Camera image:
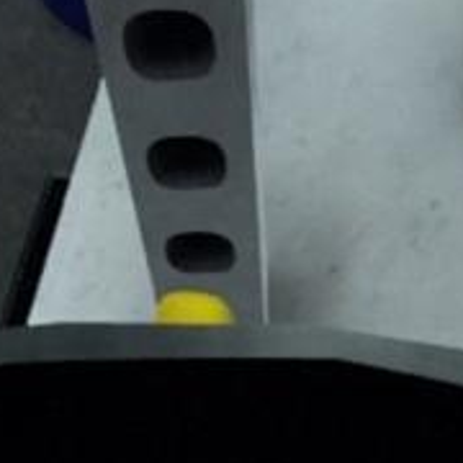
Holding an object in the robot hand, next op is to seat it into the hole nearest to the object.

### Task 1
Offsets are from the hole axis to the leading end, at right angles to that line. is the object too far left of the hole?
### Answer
no
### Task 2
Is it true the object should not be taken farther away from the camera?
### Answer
No
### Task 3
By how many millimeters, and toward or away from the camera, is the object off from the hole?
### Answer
2 mm toward the camera.
